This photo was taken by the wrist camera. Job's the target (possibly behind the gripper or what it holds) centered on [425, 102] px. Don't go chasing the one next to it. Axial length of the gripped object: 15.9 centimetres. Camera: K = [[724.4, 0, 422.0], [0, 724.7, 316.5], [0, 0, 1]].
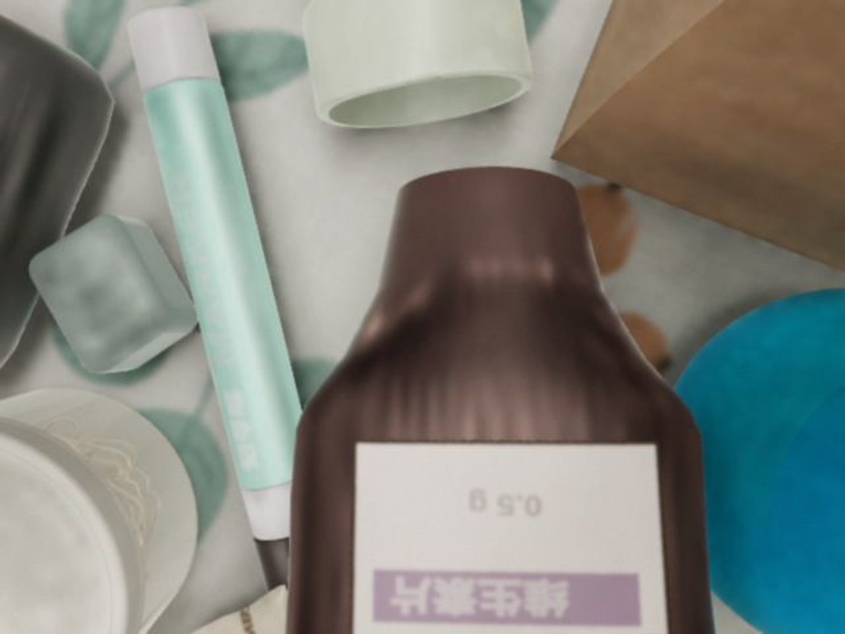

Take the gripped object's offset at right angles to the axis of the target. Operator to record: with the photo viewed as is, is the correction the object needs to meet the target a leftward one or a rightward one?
Leftward
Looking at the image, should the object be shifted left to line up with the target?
Yes
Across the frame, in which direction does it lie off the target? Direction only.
right
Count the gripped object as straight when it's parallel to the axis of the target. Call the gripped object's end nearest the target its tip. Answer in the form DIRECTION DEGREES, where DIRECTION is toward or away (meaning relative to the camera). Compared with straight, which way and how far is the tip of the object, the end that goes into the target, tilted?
away 16
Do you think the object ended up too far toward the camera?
Yes
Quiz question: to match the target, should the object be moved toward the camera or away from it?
Away from it
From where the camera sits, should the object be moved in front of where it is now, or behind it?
behind
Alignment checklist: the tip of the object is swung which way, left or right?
right
